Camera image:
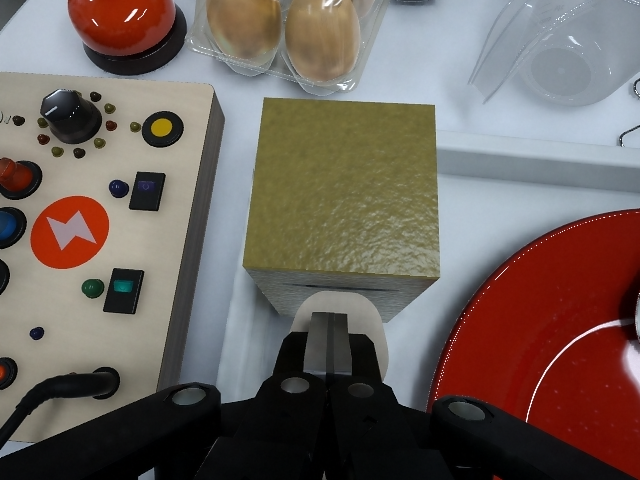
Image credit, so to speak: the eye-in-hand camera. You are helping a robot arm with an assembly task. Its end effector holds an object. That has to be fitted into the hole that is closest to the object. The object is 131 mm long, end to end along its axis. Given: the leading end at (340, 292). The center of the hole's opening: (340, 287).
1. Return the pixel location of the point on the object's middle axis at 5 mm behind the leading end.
(339, 307)
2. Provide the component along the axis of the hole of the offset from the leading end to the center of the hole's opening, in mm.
3 mm
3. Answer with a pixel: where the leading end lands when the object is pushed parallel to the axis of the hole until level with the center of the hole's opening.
(340, 284)
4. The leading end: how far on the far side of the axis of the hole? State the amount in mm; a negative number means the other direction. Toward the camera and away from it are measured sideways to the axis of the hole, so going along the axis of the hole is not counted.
-6
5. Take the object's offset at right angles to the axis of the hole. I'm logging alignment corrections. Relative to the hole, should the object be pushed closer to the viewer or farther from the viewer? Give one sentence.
It should be pushed farther from the viewer.
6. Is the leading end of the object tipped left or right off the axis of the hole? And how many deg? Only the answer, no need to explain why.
Right, 1°
